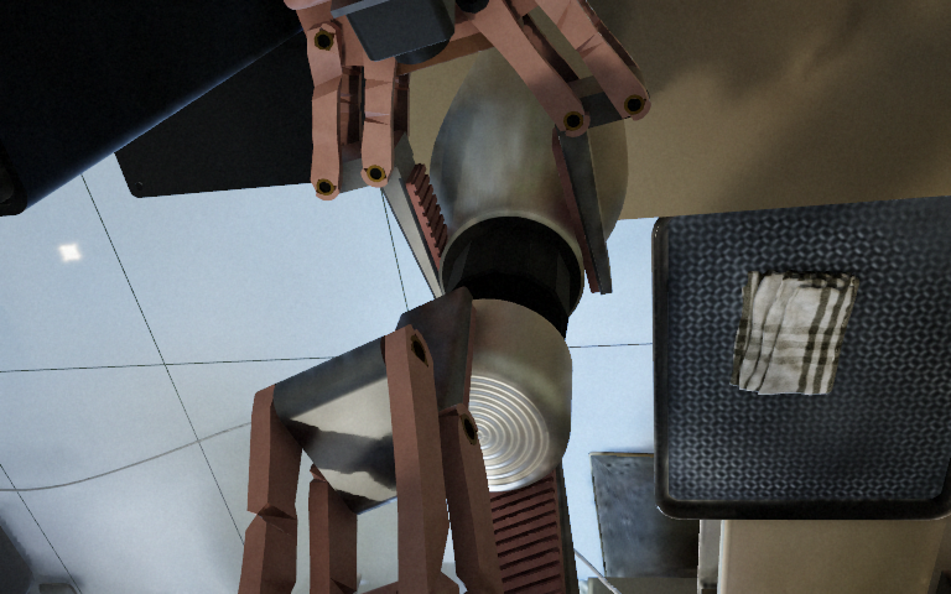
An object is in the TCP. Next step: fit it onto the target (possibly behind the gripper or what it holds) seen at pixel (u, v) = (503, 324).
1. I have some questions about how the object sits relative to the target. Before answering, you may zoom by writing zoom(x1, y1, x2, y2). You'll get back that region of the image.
zoom(340, 200, 630, 490)
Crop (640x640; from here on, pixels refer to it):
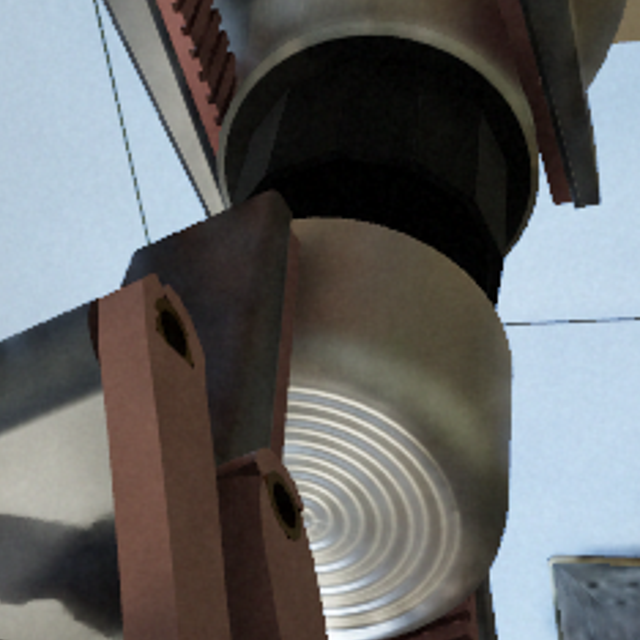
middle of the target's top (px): x=359, y=274
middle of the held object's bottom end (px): x=342, y=358
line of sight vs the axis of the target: 34 degrees
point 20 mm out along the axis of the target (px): x=345, y=359
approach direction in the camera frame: [0.12, -0.52, 0.85]
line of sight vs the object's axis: 39 degrees
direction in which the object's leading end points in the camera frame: [0.19, -0.53, 0.82]
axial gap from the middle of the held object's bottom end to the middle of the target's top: 18 mm
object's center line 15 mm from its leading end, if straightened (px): x=330, y=431
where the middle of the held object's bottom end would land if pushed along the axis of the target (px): x=355, y=284

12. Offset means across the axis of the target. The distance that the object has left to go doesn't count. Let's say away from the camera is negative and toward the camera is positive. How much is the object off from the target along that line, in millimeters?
-2 mm

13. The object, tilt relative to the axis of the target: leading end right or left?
right

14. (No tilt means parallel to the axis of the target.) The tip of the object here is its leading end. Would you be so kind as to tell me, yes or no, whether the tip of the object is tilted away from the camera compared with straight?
No

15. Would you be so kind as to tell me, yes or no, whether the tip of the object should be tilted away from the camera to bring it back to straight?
Yes
